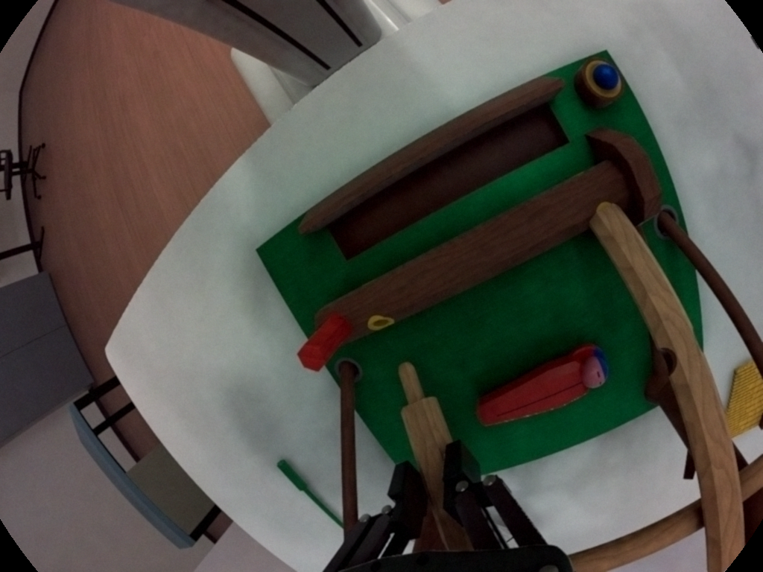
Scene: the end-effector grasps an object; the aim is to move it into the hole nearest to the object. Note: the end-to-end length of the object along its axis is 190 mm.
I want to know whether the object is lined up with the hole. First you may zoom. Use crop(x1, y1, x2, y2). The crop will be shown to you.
crop(310, 270, 480, 440)
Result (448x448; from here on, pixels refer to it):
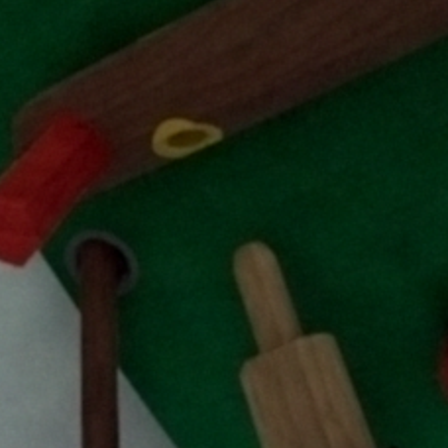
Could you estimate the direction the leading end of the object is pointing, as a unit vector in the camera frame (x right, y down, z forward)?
[-0.25, -0.72, 0.65]
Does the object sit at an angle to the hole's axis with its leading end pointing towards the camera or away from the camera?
Away
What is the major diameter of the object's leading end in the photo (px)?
37
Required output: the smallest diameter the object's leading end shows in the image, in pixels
16
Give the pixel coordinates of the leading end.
(249, 249)
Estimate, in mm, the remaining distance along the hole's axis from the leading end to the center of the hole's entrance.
24.1 mm
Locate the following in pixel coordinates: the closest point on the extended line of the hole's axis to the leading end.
(210, 255)
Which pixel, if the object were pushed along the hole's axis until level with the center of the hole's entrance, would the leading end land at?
(224, 137)
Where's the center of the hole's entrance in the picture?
(187, 140)
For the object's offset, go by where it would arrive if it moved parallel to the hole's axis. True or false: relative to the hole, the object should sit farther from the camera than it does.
False
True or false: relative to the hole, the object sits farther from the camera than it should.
True
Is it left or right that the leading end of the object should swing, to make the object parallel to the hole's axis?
Right
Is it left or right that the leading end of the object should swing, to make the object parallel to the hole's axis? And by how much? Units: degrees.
5° right
